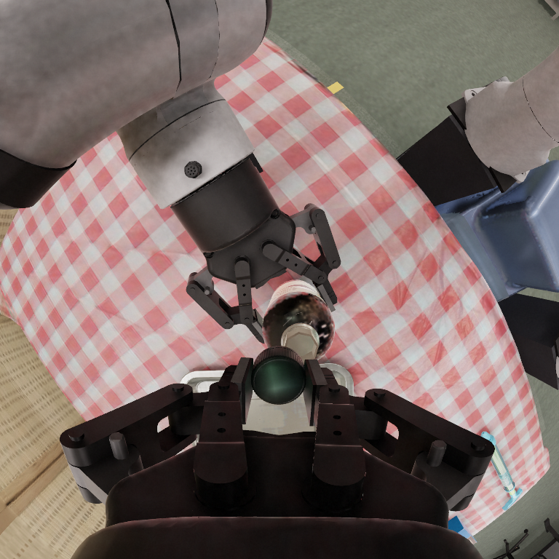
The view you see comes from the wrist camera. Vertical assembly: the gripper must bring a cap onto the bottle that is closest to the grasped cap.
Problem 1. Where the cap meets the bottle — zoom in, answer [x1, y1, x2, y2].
[220, 310, 340, 430]
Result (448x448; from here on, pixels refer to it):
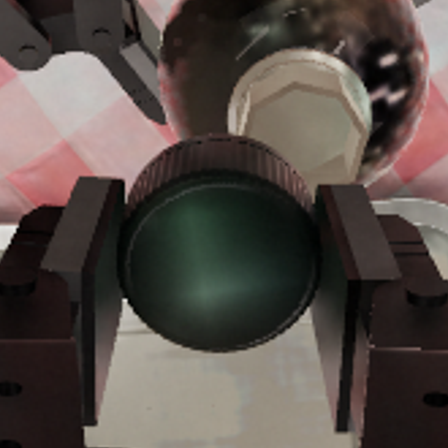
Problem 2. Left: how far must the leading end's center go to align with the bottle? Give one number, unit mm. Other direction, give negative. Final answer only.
-14.3
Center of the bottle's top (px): (303, 144)
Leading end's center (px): (219, 222)
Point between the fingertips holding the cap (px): (218, 257)
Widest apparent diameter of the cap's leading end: 191 px
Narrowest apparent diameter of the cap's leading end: 171 px
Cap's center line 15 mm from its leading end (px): (219, 262)
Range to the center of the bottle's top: 19.5 cm
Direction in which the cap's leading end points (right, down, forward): [0.00, -0.08, 1.00]
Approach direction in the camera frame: [0.03, -0.09, 1.00]
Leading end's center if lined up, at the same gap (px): (312, 213)
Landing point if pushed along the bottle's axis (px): (225, 151)
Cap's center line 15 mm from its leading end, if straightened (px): (216, 263)
